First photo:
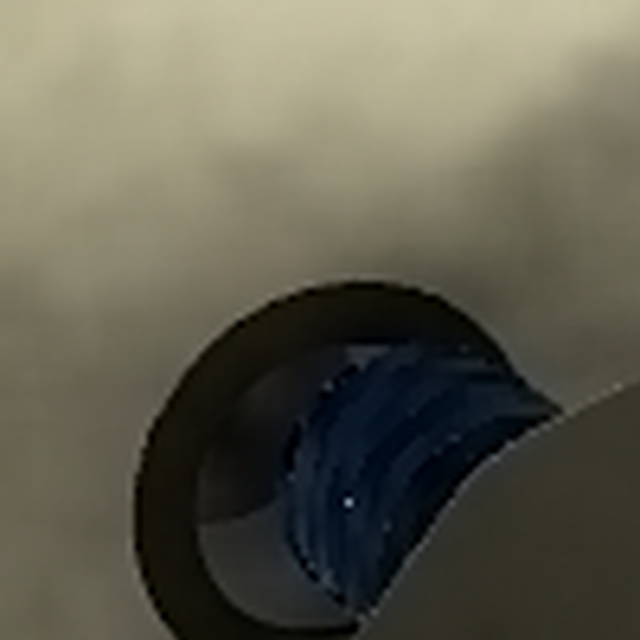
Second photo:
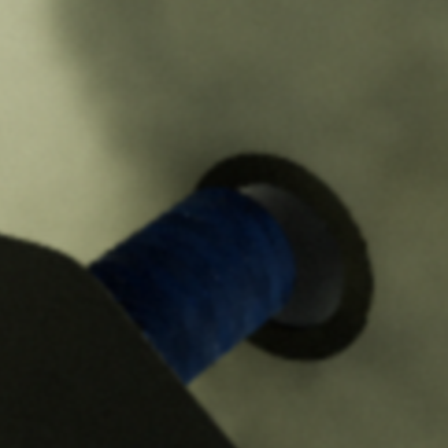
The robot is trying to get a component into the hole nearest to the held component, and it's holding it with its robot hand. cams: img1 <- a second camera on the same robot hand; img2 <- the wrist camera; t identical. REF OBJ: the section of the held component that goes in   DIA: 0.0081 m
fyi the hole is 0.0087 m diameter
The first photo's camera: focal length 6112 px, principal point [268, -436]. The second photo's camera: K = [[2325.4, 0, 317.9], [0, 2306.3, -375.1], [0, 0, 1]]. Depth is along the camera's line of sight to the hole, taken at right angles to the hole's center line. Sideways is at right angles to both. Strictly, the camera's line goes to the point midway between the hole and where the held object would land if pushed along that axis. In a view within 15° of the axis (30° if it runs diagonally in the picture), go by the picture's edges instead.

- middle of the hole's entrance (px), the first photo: [338, 491]
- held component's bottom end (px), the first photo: [405, 469]
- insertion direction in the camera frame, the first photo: [-0.37, -0.18, 0.91]
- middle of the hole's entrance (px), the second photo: [277, 258]
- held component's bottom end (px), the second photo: [234, 252]
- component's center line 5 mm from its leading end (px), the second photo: [184, 289]
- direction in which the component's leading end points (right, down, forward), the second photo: [0.52, -0.18, 0.84]
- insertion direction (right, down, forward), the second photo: [0.52, -0.19, 0.83]
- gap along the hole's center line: 2.2 mm
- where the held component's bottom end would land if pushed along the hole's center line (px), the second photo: [255, 236]
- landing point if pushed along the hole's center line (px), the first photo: [376, 445]
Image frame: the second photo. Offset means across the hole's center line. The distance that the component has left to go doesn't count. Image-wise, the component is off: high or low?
High
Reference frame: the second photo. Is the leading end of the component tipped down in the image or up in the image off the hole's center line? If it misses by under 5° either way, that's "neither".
neither
